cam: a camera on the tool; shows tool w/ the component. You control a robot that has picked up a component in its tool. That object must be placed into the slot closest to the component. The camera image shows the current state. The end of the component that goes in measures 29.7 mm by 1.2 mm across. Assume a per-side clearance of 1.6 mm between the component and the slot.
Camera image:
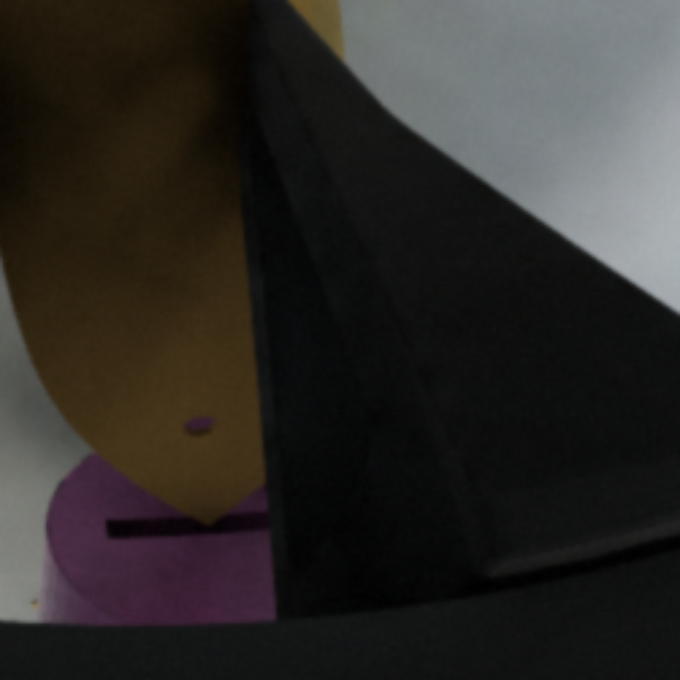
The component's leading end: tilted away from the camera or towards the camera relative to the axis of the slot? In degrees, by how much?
11° away
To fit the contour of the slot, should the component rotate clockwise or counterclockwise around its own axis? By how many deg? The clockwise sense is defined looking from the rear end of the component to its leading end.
1° clockwise
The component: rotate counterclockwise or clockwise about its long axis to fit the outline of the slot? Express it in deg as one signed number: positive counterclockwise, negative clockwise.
-1
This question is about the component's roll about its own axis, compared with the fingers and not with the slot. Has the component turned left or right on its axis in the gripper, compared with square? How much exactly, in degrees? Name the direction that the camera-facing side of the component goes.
7° right
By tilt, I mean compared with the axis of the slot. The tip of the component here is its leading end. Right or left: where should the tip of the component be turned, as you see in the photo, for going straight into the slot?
left
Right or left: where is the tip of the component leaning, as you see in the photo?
right
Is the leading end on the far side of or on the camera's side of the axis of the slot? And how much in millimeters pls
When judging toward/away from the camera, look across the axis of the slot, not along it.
2.9 mm to the camera's side
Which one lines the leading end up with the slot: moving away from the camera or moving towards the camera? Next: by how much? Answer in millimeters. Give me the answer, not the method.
2.9 mm away
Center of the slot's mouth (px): (208, 524)
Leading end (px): (207, 523)
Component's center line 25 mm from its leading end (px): (218, 441)
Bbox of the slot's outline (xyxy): [105, 507, 309, 538]
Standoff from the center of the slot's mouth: 3.5 mm
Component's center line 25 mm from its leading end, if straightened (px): (230, 420)
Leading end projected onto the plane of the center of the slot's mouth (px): (204, 536)
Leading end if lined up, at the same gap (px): (210, 512)
